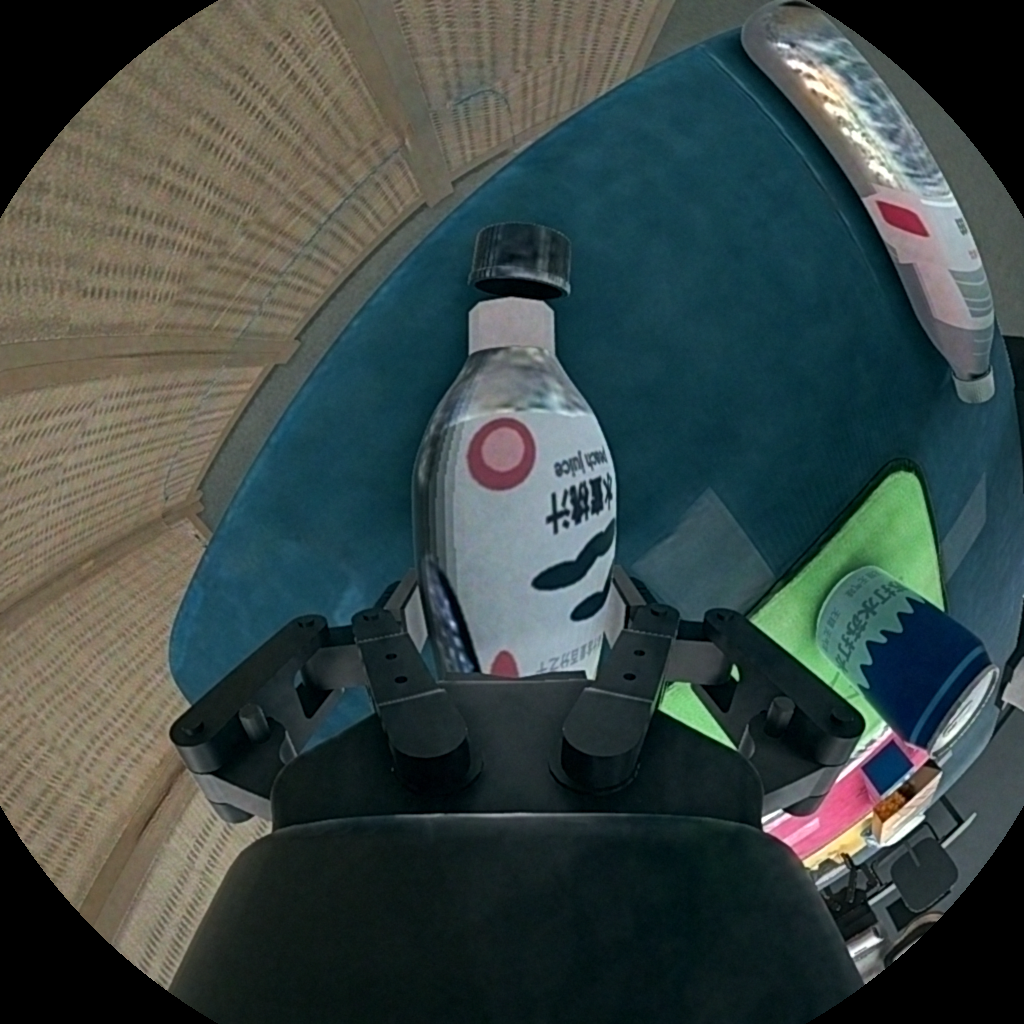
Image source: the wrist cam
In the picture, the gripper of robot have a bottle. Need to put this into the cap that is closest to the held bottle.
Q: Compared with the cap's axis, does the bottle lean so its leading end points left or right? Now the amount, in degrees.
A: left, 6.8°
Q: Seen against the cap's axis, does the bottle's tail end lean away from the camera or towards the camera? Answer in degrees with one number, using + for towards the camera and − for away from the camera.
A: 7.6
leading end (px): (511, 311)
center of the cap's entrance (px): (518, 289)
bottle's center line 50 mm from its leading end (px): (513, 458)
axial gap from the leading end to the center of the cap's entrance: 8 mm
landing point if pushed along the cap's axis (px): (513, 290)
